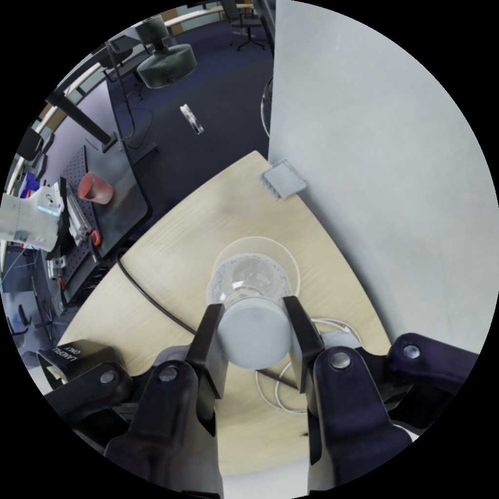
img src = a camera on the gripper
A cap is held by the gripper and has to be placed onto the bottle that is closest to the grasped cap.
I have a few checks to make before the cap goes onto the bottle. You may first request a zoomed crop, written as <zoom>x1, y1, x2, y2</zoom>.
<zoom>190, 260, 310, 380</zoom>
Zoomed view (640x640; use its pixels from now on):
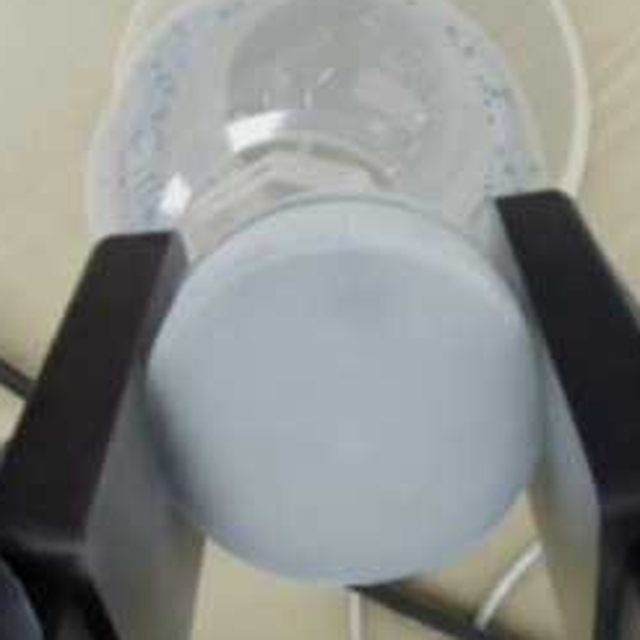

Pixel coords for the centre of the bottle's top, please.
(291, 286)

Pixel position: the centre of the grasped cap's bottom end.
(345, 363)

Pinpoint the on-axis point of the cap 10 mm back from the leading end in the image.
(344, 415)

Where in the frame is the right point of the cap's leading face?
(526, 381)

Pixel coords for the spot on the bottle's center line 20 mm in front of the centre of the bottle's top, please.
(271, 365)

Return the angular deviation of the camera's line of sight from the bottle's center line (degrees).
17°

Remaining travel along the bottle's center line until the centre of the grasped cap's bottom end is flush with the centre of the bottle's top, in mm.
13.6 mm

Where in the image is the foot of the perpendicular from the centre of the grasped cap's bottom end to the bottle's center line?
(279, 335)

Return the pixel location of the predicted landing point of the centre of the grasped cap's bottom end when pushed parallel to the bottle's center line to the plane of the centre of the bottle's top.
(348, 310)

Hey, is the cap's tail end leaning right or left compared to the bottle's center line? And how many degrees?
0°

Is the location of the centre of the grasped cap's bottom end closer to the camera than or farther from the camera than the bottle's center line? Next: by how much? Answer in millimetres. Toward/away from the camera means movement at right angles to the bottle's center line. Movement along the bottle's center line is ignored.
farther, 1.6 mm

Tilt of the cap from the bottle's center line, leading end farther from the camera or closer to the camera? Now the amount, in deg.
0°

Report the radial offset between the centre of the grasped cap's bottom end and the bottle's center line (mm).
5.6 mm
